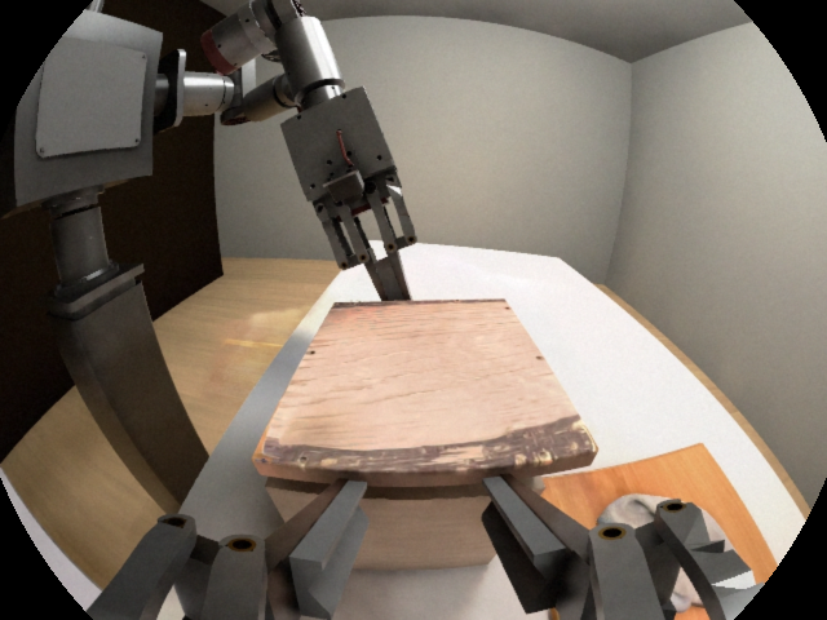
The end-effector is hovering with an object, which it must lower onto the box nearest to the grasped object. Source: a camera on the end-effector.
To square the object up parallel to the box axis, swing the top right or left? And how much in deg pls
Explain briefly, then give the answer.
Bottom at (422, 370)
10 mm back along its center line: (422, 356)
If it were straight, that would be at (423, 357)
The difference has a component of 1.4 px left
At about 1.67 px/mm, that's 1.4 / 1.67 = 0.8 mm
Its top leans asin(0.8 / 10) = 5° that way, so its bottom points right
Final answer: right, 5°

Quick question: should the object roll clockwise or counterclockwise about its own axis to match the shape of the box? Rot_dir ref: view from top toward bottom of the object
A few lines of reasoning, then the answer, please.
Across its bottom, its midline runs from (307, 370) to (536, 364)
Matched to the box, that would run from (306, 373) to (535, 362)
So it's rolled about 2° clockwise
Final answer: counterclockwise

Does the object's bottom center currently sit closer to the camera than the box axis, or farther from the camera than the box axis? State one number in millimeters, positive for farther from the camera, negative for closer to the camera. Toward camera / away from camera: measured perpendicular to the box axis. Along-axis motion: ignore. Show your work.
Bottom at (422, 370), box at (405, 392)
Gap along the axis ≈ 26.8 mm
Pushed straight on, it lands at (419, 402)
Its miss has a component of 8.8 px closer to the camera
Scale that way ≈ 0.96 px/mm
Offset = 8.8 / 0.96 = 9.2 mm
Final answer: -9.2

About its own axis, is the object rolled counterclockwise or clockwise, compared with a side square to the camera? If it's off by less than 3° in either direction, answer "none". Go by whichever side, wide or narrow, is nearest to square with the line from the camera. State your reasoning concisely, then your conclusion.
Across its bottom, its midline runs from (307, 370) to (536, 364)
Square to the camera, that would run from (307, 369) to (537, 366)
So it's rolled about 1° counterclockwise
Final answer: none

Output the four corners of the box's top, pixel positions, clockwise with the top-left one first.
(324, 328), (481, 334), (547, 488), (263, 486)

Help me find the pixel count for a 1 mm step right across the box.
1.4

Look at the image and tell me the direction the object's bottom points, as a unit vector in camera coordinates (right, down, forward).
[0.03, 0.91, 0.41]

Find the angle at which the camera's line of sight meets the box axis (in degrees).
49°
